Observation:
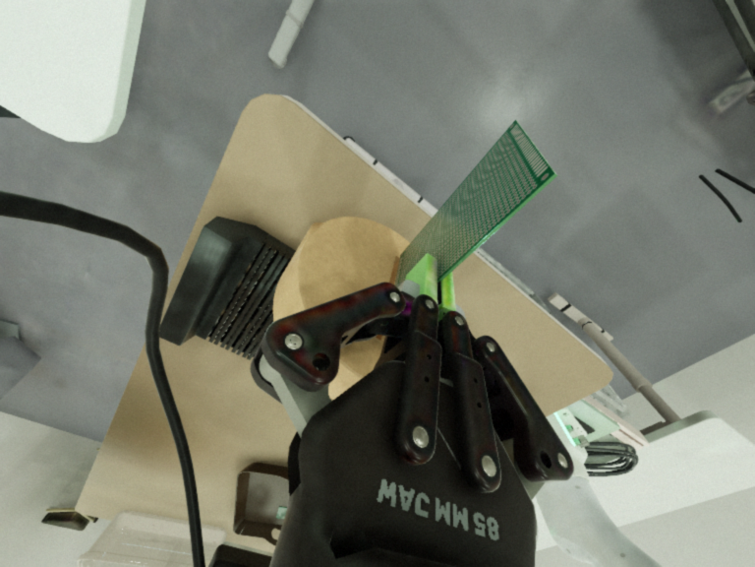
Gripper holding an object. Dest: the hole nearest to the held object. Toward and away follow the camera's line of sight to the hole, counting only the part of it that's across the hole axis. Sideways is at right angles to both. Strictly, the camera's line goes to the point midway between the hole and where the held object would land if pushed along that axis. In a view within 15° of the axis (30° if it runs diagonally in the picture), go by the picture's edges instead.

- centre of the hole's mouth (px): [389, 292]
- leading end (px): [395, 287]
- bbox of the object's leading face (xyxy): [385, 254, 402, 329]
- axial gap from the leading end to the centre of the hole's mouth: 5 mm
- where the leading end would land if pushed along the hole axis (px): [390, 290]

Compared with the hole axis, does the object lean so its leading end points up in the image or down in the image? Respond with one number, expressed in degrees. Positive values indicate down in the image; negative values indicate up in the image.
8

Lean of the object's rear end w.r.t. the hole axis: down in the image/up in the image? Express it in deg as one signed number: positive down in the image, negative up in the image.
-8

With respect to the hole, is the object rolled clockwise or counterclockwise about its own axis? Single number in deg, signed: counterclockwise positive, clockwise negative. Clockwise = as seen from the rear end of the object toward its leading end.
-1

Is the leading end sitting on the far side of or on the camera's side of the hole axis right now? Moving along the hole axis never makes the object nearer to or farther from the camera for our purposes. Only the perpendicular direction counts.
far side

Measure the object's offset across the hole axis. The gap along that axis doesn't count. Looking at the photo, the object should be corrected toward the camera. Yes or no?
Yes
